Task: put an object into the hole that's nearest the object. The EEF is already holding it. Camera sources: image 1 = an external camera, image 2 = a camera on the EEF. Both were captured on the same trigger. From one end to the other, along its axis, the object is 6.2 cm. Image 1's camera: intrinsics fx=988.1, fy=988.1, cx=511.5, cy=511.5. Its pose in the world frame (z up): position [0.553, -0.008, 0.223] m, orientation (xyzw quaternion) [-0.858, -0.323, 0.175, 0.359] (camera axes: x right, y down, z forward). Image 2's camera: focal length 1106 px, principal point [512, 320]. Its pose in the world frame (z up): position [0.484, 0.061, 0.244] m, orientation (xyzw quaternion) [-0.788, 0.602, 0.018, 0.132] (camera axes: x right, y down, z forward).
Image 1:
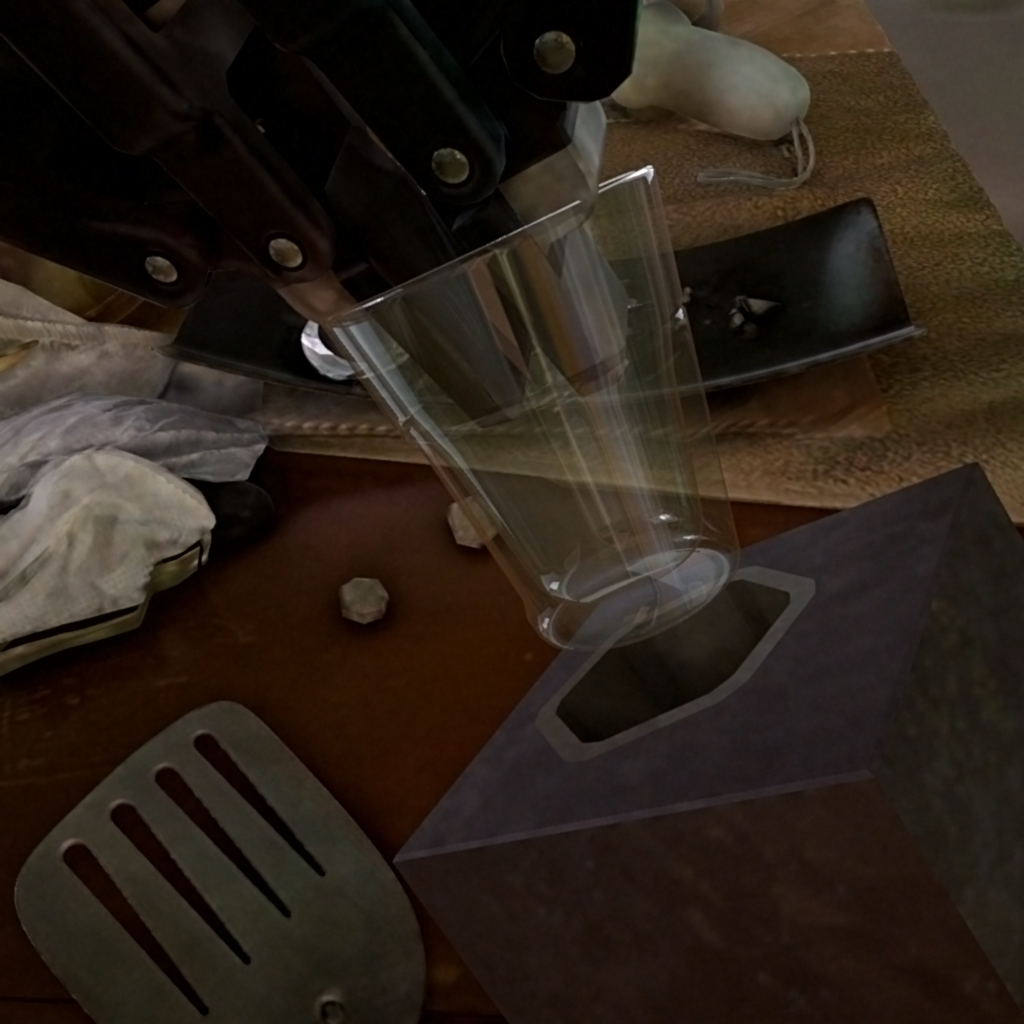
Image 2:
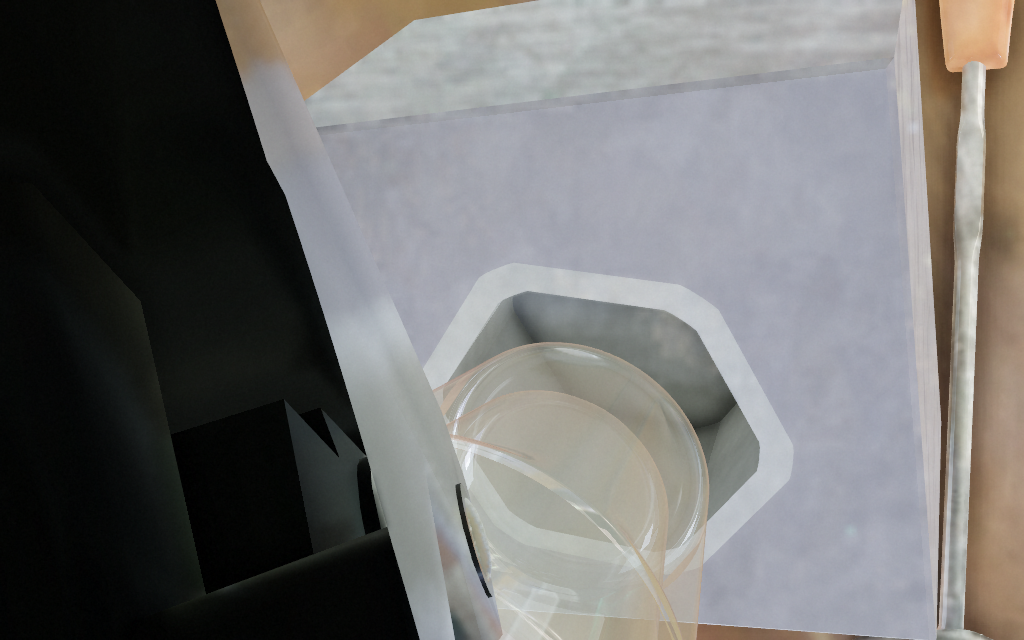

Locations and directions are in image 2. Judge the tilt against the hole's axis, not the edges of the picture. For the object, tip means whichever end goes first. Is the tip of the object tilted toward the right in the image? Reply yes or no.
yes
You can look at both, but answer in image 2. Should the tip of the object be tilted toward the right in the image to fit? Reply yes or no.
no
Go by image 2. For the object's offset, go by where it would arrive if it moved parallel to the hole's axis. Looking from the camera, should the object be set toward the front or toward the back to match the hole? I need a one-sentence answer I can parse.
It should be set toward the back.
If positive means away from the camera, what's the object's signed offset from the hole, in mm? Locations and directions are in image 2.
-3 mm
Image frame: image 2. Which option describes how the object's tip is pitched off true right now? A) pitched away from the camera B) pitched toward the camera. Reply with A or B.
A
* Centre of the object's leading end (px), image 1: [639, 595]
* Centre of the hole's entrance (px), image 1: [667, 655]
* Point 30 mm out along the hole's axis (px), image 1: [574, 510]
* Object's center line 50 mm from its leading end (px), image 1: [516, 317]
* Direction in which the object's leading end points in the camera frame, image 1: [0.41, 0.87, 0.27]
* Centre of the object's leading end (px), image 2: [574, 466]
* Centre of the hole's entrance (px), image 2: [594, 428]
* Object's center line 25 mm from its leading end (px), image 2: [506, 567]
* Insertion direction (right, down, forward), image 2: [0.32, -0.51, 0.80]
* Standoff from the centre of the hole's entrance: 12 mm
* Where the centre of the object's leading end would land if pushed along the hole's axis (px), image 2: [599, 411]
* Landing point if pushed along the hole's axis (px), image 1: [678, 655]
